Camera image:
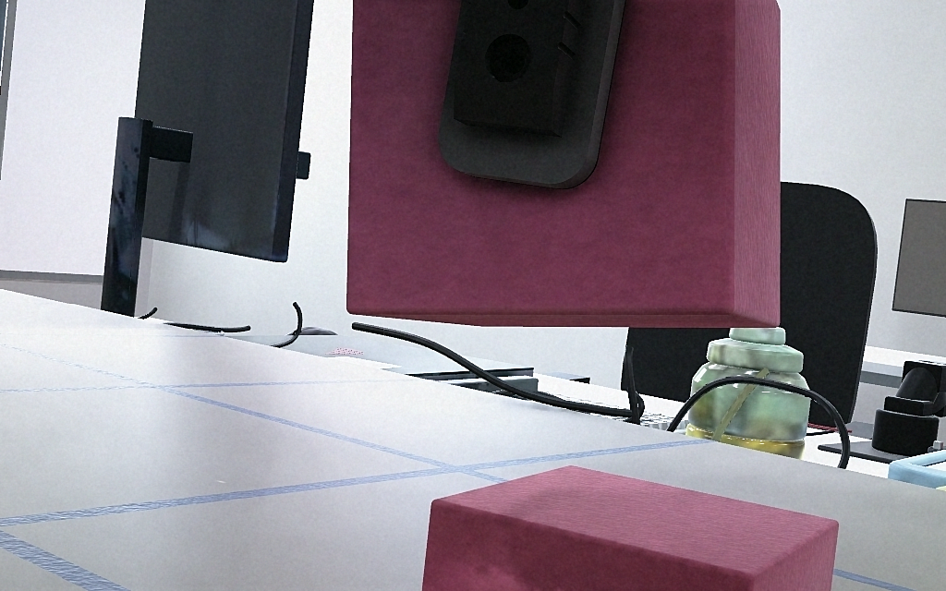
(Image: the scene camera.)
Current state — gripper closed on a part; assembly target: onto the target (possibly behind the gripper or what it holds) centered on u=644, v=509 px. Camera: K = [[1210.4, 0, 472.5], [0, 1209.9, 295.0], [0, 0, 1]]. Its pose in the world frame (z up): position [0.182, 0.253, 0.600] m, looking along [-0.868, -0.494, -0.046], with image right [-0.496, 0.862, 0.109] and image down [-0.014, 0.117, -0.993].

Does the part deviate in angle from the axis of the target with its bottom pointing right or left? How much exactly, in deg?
Right, 6.0 degrees

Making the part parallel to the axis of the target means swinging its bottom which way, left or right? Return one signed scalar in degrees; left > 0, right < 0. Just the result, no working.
6.0

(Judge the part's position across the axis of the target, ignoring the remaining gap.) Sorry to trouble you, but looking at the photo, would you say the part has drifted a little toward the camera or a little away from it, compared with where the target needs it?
toward

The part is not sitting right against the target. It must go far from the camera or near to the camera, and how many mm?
Far from the camera, by 28 mm.

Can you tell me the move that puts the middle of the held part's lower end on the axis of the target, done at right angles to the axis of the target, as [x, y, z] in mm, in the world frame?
[-31.8, 2.7, 0.0]

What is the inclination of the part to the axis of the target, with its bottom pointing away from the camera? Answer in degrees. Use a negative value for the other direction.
-5.0

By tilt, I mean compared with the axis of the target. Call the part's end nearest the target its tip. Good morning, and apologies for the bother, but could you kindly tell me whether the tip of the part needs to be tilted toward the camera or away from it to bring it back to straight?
Away

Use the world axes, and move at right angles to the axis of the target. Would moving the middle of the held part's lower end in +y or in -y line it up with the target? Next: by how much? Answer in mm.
+y, 3 mm

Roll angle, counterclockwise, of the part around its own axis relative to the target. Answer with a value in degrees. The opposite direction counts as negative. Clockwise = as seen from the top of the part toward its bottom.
9.4

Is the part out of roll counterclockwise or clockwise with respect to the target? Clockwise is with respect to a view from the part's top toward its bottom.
Counterclockwise

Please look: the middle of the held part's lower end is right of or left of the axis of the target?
Left

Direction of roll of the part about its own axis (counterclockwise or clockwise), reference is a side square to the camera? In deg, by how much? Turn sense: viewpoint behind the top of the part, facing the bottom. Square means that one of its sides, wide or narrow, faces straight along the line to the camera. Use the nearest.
Clockwise, 15.1 degrees

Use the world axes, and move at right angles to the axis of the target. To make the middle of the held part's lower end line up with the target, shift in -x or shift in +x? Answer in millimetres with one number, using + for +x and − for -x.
-32

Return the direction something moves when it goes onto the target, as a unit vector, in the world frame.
[0.00, 0.00, -1.00]

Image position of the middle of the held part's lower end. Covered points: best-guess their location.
(581, 321)

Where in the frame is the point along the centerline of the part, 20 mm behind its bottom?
(583, 200)

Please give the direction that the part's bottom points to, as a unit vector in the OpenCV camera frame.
[-0.02, 1.00, -0.05]

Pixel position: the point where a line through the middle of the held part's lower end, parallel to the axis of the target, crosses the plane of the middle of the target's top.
(557, 533)

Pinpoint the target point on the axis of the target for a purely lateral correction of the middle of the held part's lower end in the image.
(666, 322)

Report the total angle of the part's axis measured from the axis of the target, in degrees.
7.8 degrees
